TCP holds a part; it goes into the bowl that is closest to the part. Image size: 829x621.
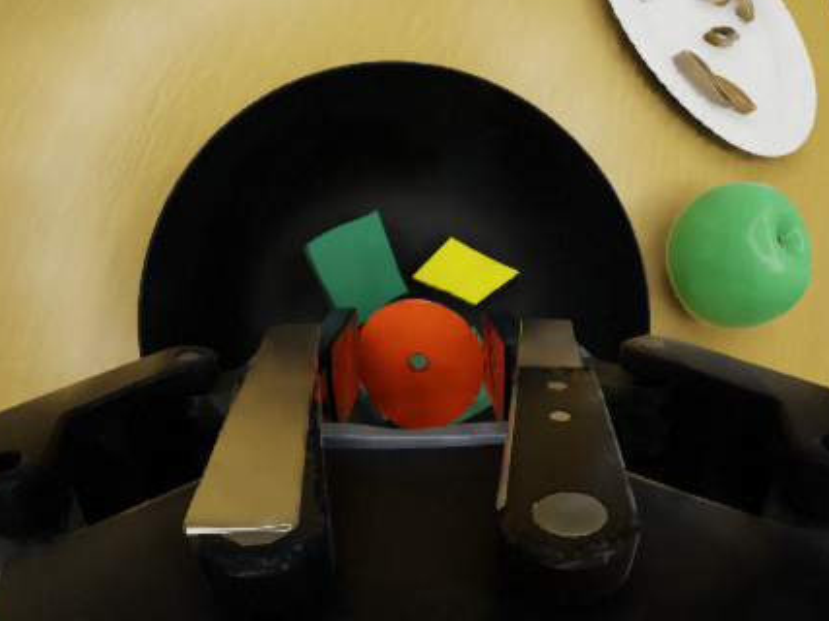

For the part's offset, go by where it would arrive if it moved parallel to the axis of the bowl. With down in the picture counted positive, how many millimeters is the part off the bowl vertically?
14.4 mm
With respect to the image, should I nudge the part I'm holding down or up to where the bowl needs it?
up
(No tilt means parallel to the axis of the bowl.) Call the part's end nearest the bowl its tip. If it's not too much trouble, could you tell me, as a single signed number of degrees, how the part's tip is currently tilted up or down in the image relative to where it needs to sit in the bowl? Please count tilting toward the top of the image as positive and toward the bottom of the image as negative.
+15°
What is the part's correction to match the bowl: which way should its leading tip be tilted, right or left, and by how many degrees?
Left, 14 degrees
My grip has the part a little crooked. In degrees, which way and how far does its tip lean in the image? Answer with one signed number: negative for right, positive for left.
-14°
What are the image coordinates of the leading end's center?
(421, 363)
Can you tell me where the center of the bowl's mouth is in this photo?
(420, 314)
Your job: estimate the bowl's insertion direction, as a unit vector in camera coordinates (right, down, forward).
[-0.27, 0.18, 0.95]
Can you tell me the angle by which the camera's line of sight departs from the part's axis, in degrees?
18°
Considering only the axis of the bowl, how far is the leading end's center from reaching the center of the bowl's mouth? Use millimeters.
Can't tell exactly from nearly end-on: roughly 0 to 16 mm. A side view would help.
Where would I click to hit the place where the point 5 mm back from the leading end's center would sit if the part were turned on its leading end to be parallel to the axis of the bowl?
(425, 364)
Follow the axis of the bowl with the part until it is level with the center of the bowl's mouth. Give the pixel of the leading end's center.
(415, 362)
